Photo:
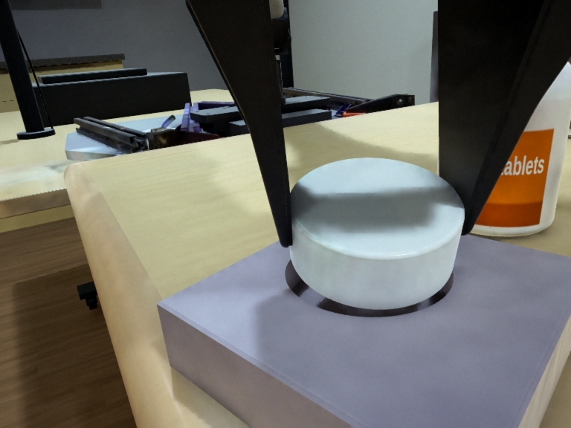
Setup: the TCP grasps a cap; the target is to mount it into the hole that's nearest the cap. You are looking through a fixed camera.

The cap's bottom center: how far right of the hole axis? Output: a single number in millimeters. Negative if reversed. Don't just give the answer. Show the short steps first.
Bottom at [369, 248], hole at [366, 268]
Gap along the axis ≈ 6.5 mm
Pushed straight in, it lands at [369, 269]
Its miss has a component of 3.1 px right
Scale that way ≈ 3.57 px/mm
Offset = 3.1 / 3.57 = 0.9 mm
=> +0.9
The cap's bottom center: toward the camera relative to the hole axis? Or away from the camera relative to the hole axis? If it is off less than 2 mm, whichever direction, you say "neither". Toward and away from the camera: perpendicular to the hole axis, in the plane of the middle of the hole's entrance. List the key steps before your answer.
Bottom at [369, 248], hole at [366, 268]
Gap along the axis ≈ 6.5 mm
Pushed straight in, it lands at [369, 269]
Its miss has a component of 0.3 px toward the camera
Scale that way ≈ 1.7 px/mm
Offset = 0.3 / 1.7 = 0.2 mm
=> neither
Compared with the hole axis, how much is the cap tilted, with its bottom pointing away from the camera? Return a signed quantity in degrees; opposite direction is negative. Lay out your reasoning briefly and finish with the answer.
If it were straight, the cap would be seen about 64° from end-on
It's seen about 49° from end-on
Its upper end leans 64 - 49 = 15° toward the camera, so its bottom points away from the camera
=> +15
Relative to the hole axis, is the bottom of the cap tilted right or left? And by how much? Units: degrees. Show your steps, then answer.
Bottom at [369, 248]
10 mm back along its center line: [371, 220]
If it were straight, that would be at [369, 215]
The difference has a component of 2.4 px right
At about 3.81 px/mm, that's 2.4 / 3.81 = 0.6 mm
Its upper end leans asin(0.6 / 10) = 3° that way, so its bottom points left
=> 3° left
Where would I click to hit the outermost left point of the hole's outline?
[286, 267]
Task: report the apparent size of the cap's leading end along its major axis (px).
164
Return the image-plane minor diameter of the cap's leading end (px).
106
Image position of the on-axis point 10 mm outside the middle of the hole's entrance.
[366, 237]
